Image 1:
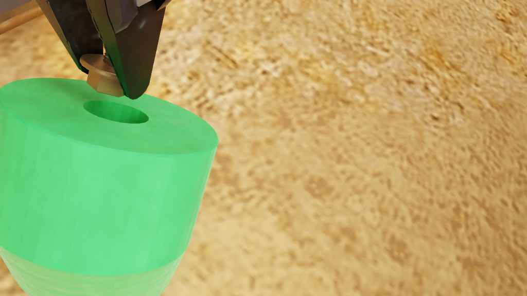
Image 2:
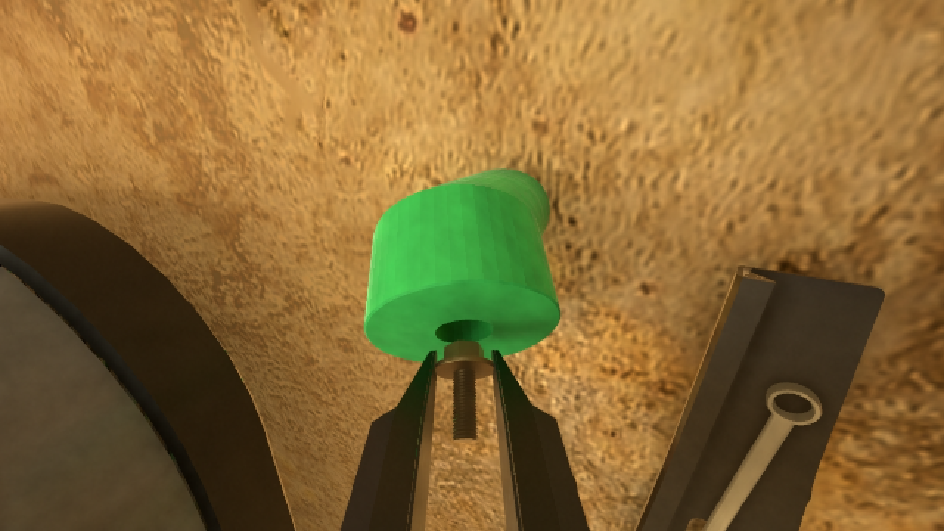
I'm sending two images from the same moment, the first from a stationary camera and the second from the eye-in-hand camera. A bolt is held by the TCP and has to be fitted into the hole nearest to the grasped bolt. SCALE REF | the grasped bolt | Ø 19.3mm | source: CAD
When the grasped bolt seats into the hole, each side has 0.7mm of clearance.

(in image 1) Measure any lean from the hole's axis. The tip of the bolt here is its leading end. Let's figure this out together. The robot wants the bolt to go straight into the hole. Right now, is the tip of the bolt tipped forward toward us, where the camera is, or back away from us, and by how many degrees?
Back away from us, 3.1 degrees.
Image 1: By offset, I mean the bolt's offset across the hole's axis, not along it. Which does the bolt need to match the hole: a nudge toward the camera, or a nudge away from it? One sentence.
It needs a nudge away from the camera.
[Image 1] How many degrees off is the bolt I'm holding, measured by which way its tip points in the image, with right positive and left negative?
-1.9°
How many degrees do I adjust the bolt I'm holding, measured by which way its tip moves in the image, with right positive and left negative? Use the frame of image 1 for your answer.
1.9°
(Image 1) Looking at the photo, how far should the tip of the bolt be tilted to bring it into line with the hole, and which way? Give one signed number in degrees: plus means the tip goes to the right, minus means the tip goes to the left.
1.9°
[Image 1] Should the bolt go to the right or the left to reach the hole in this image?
The right
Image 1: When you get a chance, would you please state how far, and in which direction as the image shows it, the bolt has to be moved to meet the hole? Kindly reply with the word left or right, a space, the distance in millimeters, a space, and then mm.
right 3.8 mm
